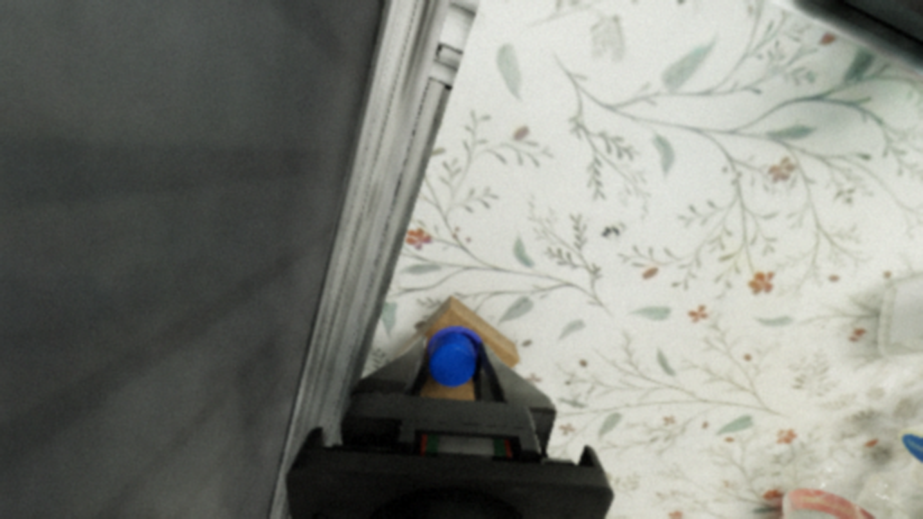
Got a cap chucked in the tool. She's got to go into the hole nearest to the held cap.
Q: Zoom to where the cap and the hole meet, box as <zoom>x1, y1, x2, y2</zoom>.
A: <zoom>350, 250, 540, 440</zoom>
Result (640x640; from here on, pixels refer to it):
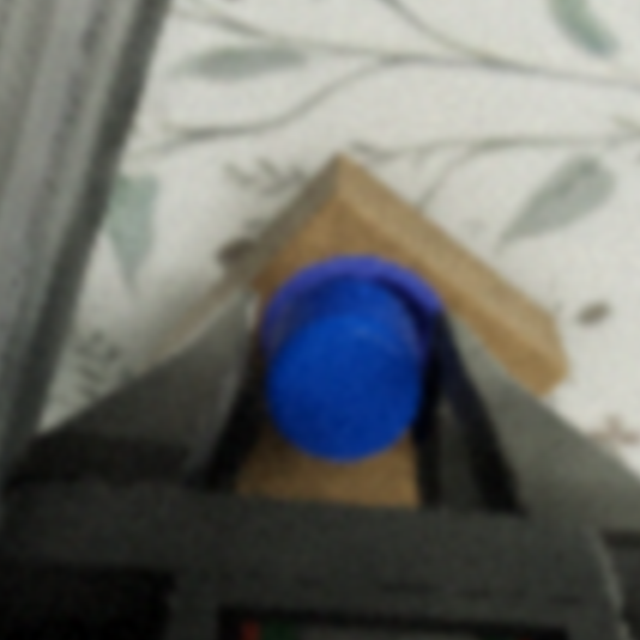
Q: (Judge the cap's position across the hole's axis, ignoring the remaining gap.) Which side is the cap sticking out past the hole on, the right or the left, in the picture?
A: left
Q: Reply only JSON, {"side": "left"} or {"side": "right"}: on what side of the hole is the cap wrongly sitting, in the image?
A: {"side": "left"}
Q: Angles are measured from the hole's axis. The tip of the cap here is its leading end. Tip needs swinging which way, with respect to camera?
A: Toward the camera.
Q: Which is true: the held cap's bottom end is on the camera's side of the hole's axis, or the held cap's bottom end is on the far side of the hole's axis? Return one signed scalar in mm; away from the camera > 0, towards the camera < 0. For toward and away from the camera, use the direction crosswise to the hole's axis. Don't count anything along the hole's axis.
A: -0.5
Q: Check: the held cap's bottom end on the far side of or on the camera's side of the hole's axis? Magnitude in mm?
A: 0.5 mm to the camera's side
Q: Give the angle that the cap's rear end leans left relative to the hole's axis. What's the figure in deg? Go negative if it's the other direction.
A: -1
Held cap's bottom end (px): [343, 345]
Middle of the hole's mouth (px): [355, 340]
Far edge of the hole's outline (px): [353, 404]
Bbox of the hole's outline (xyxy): [279, 272, 432, 404]
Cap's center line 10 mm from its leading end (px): [343, 373]
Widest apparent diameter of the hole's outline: 154 px
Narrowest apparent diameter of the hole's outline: 131 px
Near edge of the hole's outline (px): [358, 272]
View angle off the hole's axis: 36°
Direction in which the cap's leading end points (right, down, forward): [-0.02, -0.20, 0.98]
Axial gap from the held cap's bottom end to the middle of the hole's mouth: 2.7 mm
